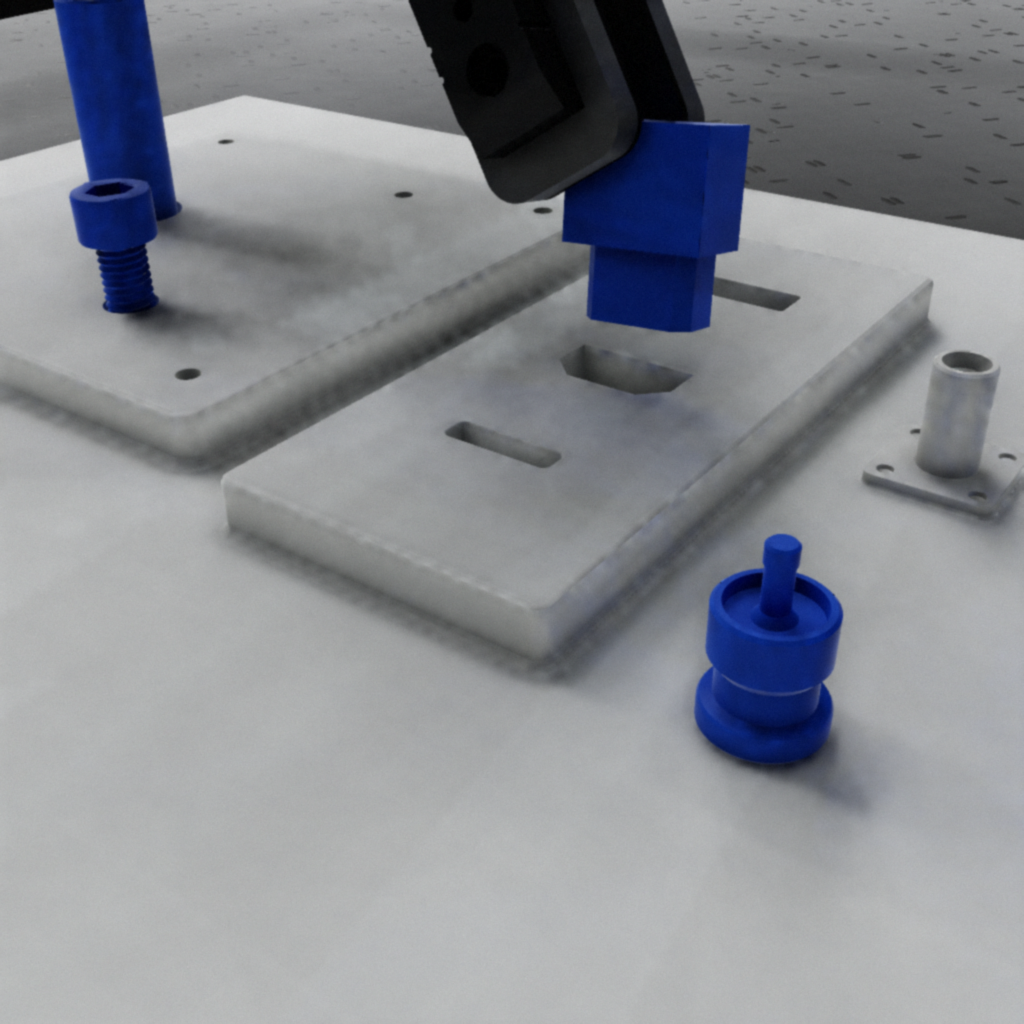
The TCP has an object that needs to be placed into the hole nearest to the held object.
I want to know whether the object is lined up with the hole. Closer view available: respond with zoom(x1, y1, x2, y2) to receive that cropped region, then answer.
zoom(420, 90, 840, 510)
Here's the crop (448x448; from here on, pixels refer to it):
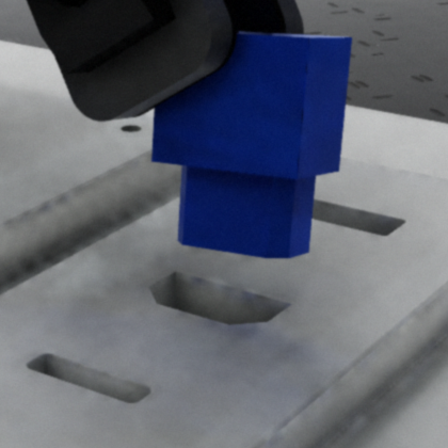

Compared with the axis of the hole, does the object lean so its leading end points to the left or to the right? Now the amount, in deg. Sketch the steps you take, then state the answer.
Leading end at (238, 247)
20 mm back along its center line: (250, 89)
If it were straight, that would be at (245, 95)
The difference has a component of 4.5 px to the right
At about 8.11 px/mm, that's 4.5 / 8.11 = 0.6 mm
Its back end leans asin(0.6 / 20) = 2° that way, so its leading end points to the left
Answer: Left, 2°

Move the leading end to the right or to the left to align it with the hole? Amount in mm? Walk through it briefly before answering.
Leading end at (238, 247), hole at (213, 299)
Gap along the axis ≈ 8.4 mm
Pushed straight in, it lands at (235, 306)
Its miss has a component of 23.1 px to the right
Scale that way ≈ 7.45 px/mm
Offset = 23.1 / 7.45 = 3.1 mm
Answer: Left, 3.1 mm

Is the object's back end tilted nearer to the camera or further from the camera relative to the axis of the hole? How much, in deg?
Further, 13°

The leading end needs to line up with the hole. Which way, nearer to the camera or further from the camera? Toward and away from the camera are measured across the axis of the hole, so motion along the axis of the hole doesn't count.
Further

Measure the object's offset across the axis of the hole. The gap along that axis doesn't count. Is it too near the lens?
Yes
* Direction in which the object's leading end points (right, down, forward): [-0.04, 0.94, 0.33]
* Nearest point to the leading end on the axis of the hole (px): (215, 241)
